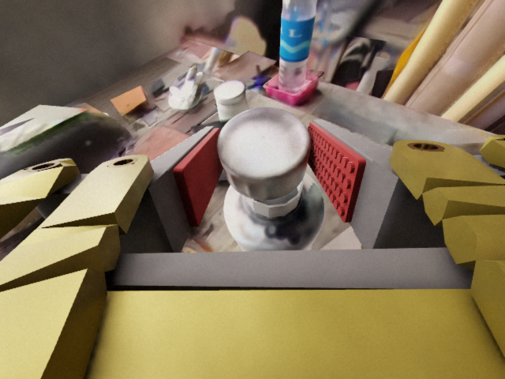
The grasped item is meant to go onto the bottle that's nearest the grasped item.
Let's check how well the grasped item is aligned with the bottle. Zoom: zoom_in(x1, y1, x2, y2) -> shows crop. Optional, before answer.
zoom_in(190, 100, 340, 250)
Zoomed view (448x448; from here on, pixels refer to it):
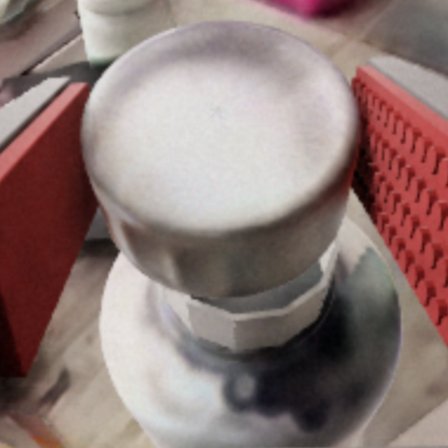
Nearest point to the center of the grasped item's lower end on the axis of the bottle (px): (246, 184)
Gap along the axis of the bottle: 19.0 mm
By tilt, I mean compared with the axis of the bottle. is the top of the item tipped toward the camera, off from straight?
yes
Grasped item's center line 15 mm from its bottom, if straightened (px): (219, 135)
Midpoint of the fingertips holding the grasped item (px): (220, 132)
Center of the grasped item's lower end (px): (222, 189)
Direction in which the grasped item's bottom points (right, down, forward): [0.08, 0.45, 0.89]
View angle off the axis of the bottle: 34.2°
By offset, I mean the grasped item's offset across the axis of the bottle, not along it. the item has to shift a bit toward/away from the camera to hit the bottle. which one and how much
away, 1.0 mm
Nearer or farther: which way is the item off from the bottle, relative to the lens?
Nearer
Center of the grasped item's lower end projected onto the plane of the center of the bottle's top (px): (225, 242)
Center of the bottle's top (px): (245, 237)
